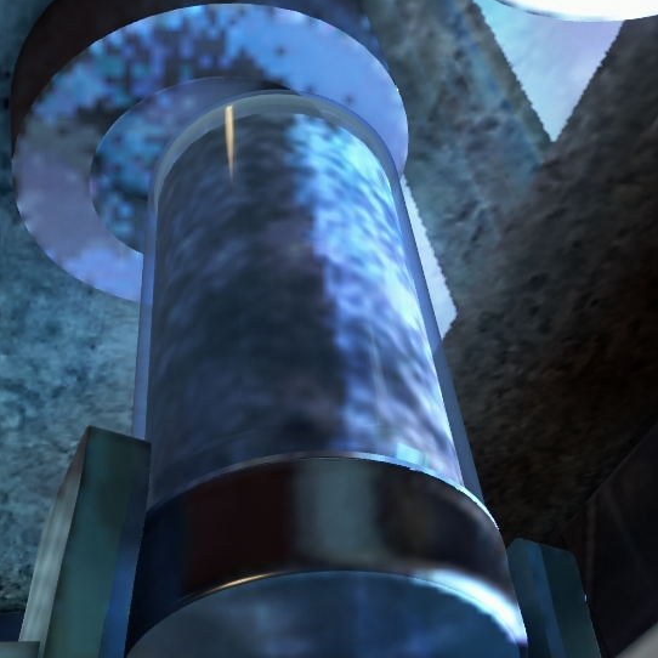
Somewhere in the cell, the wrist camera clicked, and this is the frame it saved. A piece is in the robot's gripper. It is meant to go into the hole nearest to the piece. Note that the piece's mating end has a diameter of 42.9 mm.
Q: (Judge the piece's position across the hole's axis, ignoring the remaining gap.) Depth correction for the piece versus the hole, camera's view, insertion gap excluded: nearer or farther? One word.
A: farther
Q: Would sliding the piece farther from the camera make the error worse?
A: No
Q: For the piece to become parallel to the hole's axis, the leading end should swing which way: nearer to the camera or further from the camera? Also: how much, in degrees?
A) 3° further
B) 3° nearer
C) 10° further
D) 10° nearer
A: D
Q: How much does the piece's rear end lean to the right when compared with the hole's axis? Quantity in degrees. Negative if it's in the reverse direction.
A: -6
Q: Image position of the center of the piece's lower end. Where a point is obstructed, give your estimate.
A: [273, 193]
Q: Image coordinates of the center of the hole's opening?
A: [216, 179]
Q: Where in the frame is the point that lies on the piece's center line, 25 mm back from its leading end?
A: [281, 285]
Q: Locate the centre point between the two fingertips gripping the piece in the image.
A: [309, 517]
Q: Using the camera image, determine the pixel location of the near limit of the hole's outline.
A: [190, 80]
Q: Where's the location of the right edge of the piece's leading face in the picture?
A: [392, 171]
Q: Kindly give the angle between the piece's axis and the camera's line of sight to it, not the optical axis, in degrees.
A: 35
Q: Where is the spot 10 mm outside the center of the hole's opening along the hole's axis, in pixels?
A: [224, 218]
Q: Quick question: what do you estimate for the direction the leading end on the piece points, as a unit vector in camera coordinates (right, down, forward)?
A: [-0.05, -0.65, 0.75]
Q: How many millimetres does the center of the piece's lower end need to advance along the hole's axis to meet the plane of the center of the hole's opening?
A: 7.8 mm
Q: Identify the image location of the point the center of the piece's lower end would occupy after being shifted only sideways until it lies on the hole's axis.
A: [222, 209]
